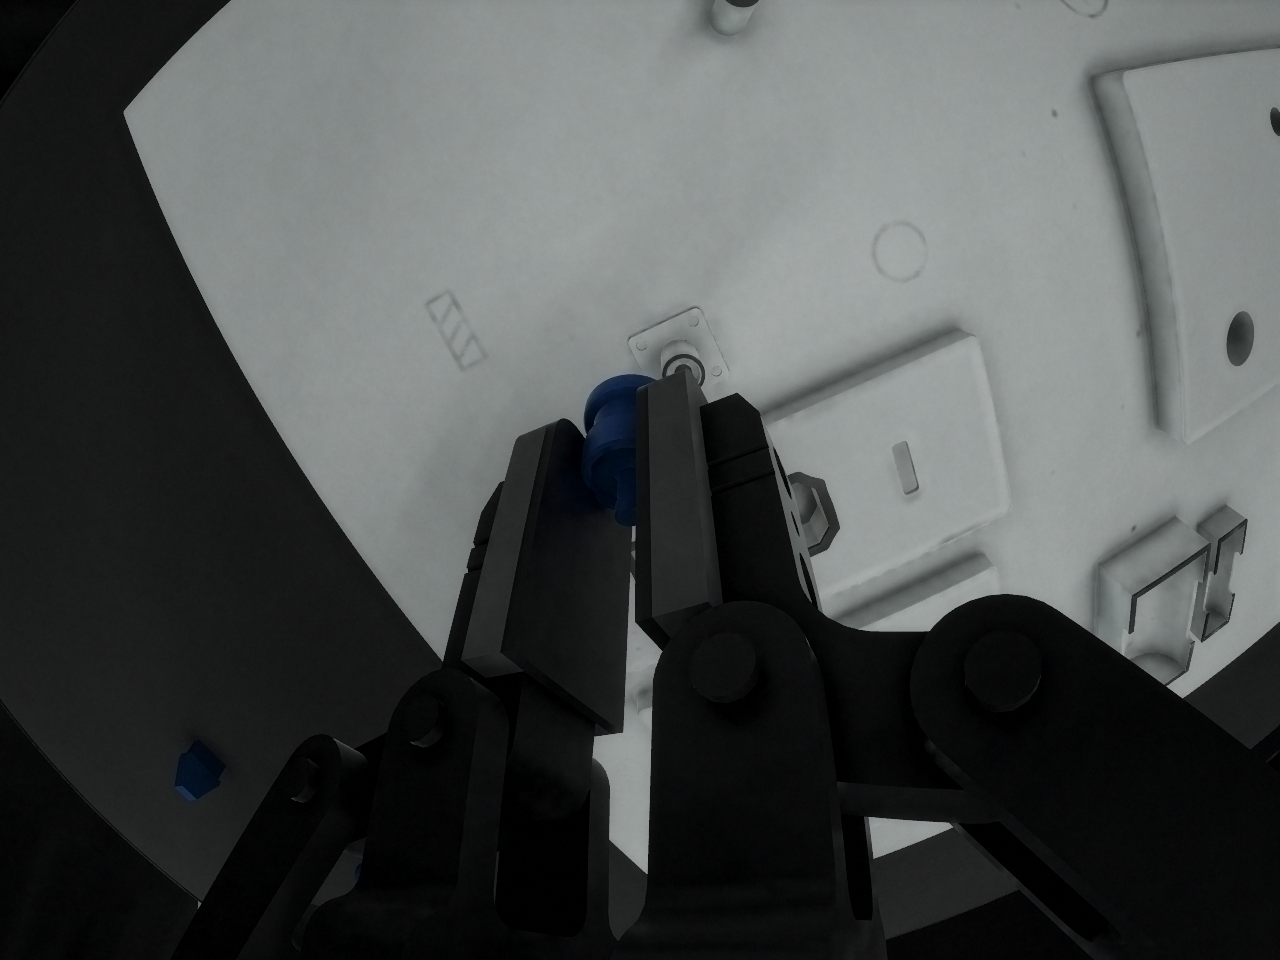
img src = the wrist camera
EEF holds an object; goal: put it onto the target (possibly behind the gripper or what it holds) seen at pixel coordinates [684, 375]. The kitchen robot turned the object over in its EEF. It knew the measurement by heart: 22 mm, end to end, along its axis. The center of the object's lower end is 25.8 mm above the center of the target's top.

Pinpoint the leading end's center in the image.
x=632, y=412
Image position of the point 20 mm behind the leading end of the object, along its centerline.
x=627, y=505
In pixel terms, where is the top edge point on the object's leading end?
x=631, y=371
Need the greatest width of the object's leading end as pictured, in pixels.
95 px
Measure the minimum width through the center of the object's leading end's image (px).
76 px
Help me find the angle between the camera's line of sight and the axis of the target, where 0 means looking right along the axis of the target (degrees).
15 deg
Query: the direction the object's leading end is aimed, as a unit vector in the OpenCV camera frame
[0.02, -0.68, 0.74]
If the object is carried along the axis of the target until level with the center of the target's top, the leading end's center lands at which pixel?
x=634, y=371
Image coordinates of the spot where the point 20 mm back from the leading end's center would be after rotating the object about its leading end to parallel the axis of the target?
x=629, y=463
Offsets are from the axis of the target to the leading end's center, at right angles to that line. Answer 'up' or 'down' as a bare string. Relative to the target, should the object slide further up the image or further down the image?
down
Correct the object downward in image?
Yes
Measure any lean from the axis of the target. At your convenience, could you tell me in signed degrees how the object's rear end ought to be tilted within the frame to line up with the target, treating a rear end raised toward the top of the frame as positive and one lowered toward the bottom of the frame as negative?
+18°
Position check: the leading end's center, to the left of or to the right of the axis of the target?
left
